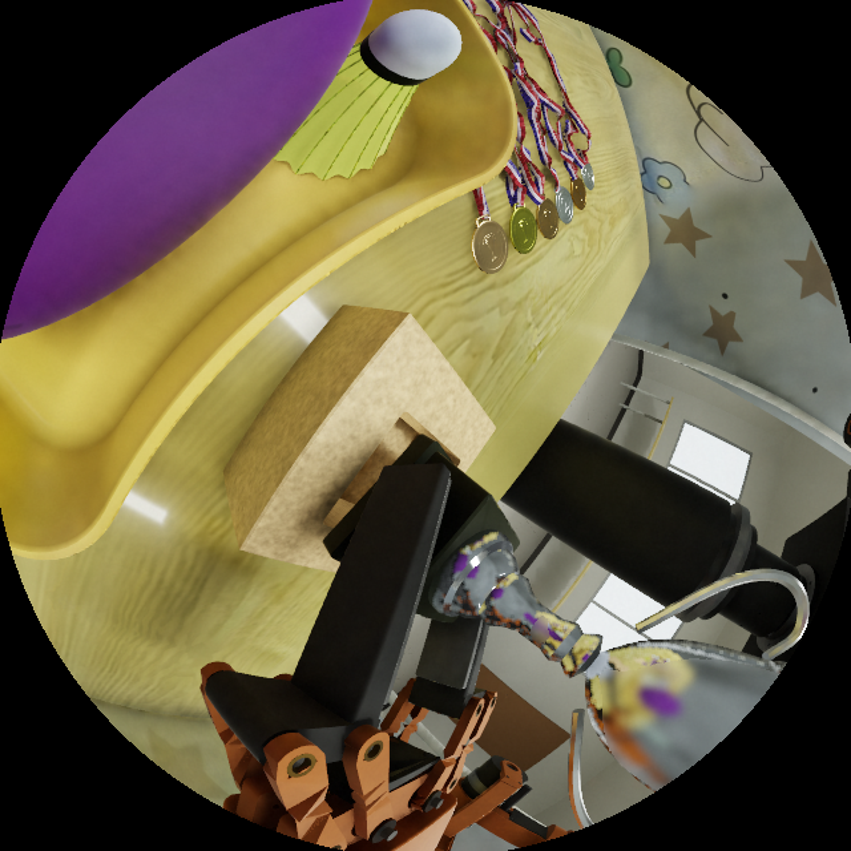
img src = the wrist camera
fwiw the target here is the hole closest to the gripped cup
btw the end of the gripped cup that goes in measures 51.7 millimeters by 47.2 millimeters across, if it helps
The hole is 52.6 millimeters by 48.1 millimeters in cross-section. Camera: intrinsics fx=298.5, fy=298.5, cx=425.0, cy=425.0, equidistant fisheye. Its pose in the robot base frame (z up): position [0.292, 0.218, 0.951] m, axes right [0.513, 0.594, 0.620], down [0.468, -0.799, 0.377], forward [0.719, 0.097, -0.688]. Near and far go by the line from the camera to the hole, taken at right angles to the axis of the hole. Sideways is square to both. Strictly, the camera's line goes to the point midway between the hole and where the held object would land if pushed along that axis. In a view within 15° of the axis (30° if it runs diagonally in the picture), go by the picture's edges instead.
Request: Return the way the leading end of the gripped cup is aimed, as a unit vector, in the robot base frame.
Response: [0.08, -0.05, -1.00]
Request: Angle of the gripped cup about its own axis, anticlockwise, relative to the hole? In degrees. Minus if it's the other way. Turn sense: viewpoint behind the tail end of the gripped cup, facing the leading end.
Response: -10.2
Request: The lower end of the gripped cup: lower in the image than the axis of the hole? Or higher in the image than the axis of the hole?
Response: lower
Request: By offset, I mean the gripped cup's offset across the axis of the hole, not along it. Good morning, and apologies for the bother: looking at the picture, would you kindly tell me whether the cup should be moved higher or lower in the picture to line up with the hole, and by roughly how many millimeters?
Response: Higher, by 6.4 mm
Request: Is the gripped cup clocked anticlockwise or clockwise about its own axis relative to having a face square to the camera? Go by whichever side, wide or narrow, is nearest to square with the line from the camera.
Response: anticlockwise
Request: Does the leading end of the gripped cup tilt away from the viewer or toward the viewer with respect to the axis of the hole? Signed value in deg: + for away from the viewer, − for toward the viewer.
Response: 5.2
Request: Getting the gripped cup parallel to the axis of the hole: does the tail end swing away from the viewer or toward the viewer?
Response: away
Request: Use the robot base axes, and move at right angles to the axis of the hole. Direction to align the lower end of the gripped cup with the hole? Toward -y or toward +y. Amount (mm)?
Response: +y, 6.1 mm
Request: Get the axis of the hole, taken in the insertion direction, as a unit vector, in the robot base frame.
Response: [0.00, 0.00, -1.00]
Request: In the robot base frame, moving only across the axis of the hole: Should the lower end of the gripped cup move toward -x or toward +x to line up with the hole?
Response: +x
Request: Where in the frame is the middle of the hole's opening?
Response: (399,489)
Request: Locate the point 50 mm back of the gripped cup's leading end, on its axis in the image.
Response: (504,600)
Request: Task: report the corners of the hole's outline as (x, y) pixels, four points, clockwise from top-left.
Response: (405,409), (461,460), (396,546), (321,523)
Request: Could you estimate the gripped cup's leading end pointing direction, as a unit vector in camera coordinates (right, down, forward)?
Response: [-0.60, -0.30, 0.74]
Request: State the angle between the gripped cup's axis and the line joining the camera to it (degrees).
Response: 49.4 degrees
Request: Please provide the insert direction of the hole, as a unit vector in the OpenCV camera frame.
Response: [-0.62, -0.38, 0.69]
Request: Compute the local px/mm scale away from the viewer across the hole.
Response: 1.5
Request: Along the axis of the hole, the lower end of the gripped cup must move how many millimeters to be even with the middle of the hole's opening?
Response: 12.6 mm
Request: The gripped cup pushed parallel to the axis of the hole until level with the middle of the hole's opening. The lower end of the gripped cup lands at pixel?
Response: (388,500)
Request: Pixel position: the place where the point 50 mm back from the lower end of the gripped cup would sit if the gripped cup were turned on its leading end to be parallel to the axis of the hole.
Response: (504,605)
